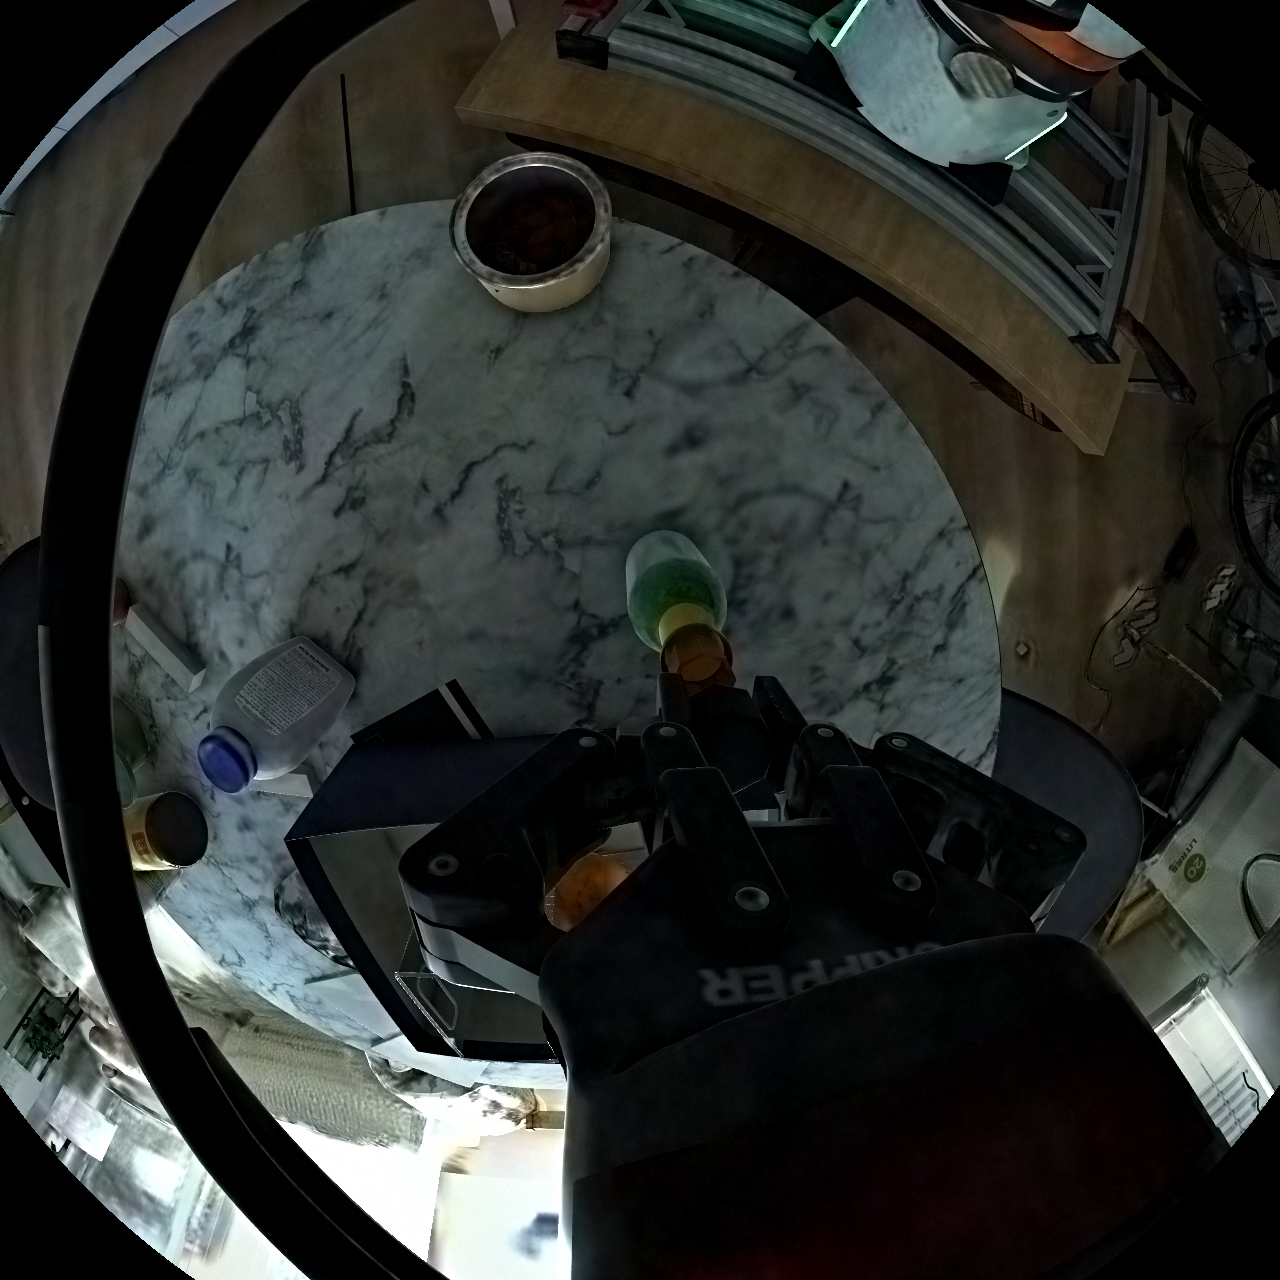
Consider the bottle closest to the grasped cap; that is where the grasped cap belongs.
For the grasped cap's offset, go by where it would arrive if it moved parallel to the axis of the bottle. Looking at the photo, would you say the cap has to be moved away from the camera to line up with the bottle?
No

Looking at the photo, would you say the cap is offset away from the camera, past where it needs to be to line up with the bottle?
Yes

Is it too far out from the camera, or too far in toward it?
Too far out from the camera, 4 mm.
